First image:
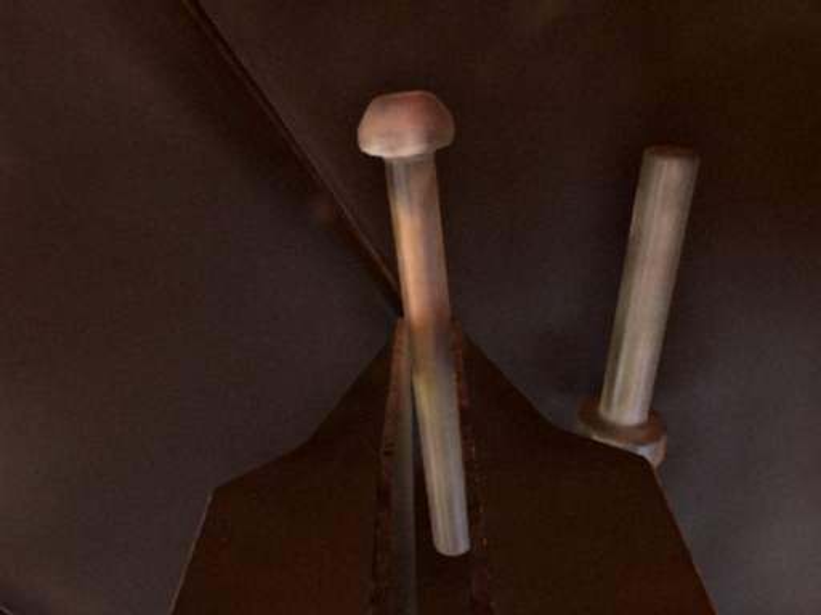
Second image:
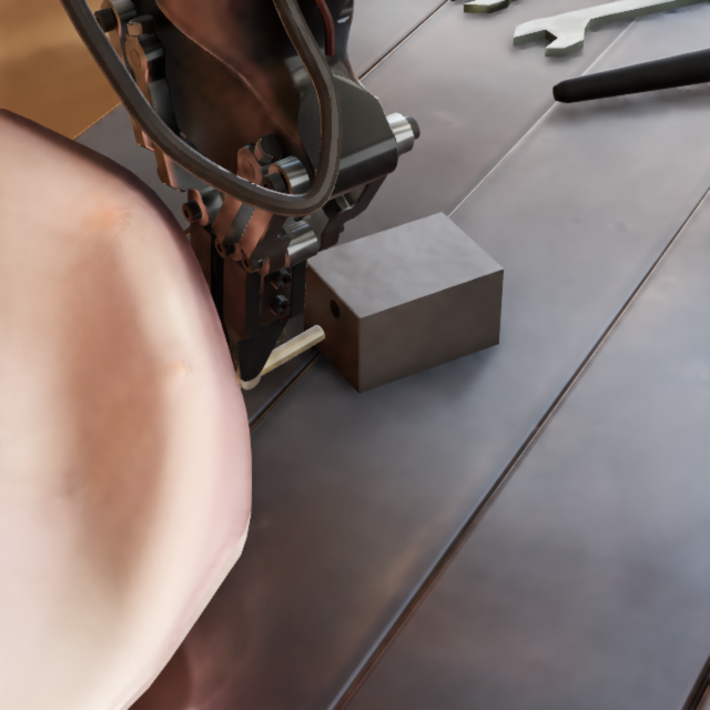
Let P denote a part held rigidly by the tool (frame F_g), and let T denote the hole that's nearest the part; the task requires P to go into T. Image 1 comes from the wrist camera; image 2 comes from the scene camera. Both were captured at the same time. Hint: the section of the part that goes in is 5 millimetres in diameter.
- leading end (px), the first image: (454, 543)
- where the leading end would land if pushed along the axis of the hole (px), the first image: (451, 584)
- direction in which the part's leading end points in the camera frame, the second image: [0.80, -0.47, 0.38]
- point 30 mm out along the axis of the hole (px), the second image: (246, 339)
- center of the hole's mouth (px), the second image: (334, 309)
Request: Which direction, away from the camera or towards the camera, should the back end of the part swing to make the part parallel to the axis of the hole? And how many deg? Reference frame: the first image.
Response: 6° towards
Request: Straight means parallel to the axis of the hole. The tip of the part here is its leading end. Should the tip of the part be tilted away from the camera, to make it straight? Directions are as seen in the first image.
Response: Yes
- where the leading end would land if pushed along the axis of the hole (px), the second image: (342, 324)
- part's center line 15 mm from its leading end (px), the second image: (280, 355)
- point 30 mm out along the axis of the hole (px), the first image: (512, 408)
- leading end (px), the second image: (320, 331)
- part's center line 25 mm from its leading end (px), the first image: (433, 364)
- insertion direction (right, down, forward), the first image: [-0.02, 0.87, 0.48]
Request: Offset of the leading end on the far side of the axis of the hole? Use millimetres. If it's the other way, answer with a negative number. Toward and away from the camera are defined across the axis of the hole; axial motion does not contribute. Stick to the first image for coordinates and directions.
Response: 1.2
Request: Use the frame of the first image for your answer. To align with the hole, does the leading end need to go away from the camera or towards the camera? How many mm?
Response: 1.2 mm towards
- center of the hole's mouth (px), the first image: (491, 598)
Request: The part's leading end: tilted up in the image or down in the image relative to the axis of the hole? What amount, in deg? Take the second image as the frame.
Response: 11° up
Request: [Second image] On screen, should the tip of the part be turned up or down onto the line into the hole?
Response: down
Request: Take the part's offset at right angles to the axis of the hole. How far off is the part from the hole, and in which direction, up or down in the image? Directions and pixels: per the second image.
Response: 5.1 mm down
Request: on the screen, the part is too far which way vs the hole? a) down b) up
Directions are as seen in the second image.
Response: a
